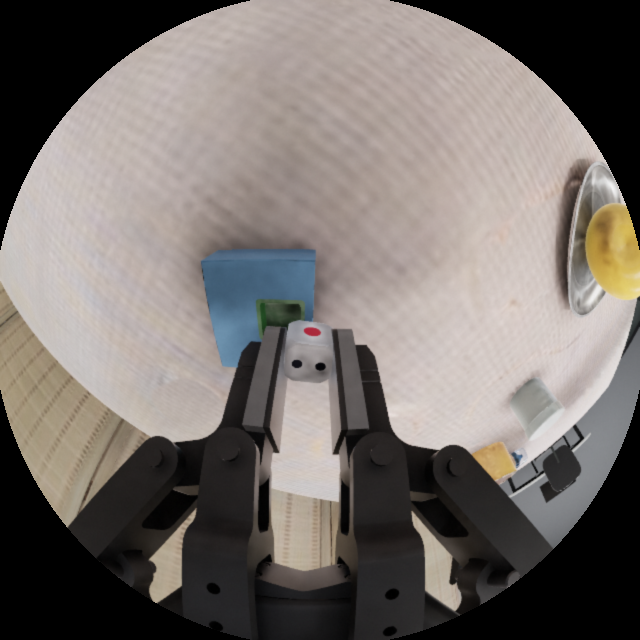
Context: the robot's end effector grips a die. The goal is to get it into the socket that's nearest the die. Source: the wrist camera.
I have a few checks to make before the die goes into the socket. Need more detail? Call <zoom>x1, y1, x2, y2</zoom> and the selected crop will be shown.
<zoom>210, 220, 400, 410</zoom>
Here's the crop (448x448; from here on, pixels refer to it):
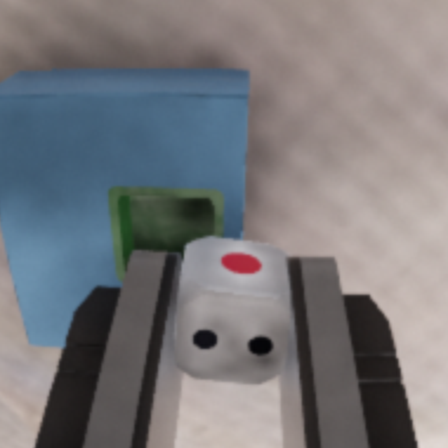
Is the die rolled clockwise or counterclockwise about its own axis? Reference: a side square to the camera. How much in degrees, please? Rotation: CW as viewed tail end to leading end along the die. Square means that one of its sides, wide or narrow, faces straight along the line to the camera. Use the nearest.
clockwise, 7°
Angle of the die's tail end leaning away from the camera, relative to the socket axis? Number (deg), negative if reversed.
-3
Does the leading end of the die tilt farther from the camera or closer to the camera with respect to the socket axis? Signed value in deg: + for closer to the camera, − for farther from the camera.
-3
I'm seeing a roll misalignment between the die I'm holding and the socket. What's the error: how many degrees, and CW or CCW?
7° CW
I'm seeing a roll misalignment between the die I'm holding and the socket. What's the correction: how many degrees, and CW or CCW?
7° CCW
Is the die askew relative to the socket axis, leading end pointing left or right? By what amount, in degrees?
left, 1°
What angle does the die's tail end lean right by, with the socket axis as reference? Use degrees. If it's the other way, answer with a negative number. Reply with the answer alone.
1
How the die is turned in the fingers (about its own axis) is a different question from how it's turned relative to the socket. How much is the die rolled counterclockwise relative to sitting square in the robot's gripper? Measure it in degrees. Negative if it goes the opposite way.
-7
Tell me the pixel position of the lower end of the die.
[233, 282]
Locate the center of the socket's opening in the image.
[166, 238]
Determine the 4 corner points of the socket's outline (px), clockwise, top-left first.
[117, 195], [213, 198], [213, 279], [124, 275]
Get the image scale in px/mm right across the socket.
5.5
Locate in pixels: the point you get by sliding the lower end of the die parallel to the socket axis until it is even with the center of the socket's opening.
[236, 241]
